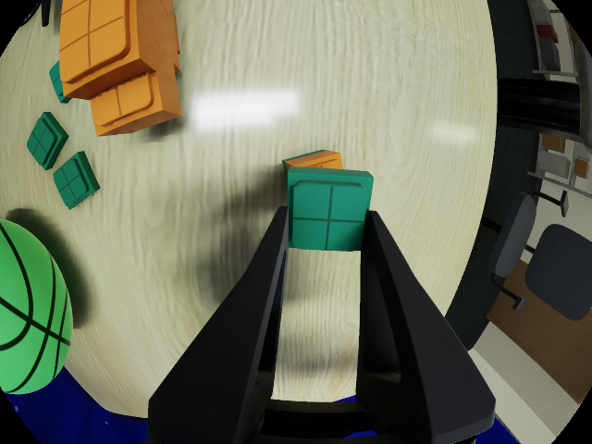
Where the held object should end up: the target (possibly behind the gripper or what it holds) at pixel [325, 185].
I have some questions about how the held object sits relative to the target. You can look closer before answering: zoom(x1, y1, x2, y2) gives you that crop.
zoom(210, 100, 430, 320)
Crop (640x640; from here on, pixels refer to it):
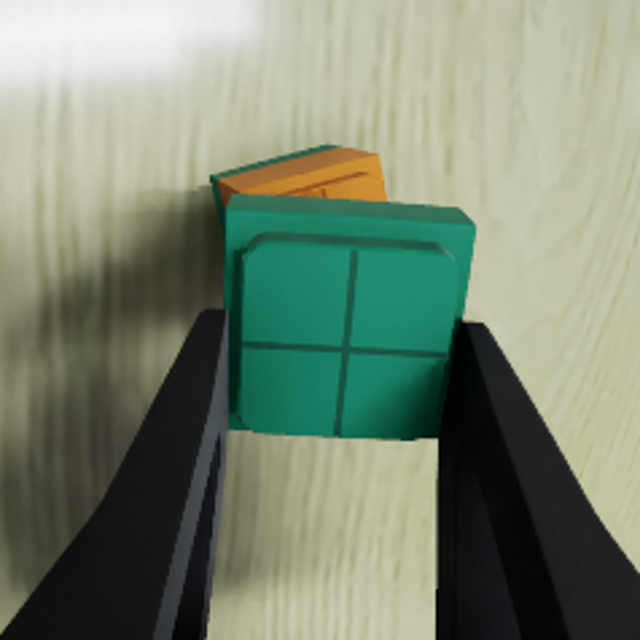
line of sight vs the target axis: 26°
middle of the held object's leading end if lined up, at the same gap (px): (434, 309)
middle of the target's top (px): (334, 249)
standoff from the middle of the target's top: 40.8 mm
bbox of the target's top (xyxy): [259, 170, 401, 327]
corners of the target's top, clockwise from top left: (259, 203), (381, 170), (401, 290), (287, 327)
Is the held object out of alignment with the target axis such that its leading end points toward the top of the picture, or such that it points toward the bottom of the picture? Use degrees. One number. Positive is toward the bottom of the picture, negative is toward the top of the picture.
-4
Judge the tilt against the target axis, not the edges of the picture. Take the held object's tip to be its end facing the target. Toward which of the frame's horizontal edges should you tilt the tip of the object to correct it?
Toward the bottom edge
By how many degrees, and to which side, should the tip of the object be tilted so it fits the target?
19° to the left
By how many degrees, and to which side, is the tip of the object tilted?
19° to the right
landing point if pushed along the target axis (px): (259, 245)
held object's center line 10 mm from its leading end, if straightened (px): (368, 330)
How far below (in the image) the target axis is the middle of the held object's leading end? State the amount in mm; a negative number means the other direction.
-1.6
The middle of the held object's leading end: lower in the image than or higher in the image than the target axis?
higher
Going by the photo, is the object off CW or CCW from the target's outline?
It's off 15° CW.
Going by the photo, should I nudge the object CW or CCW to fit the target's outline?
Nudge it 15° CCW.
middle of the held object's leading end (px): (339, 306)
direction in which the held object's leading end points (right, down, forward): [0.06, -0.44, 0.90]
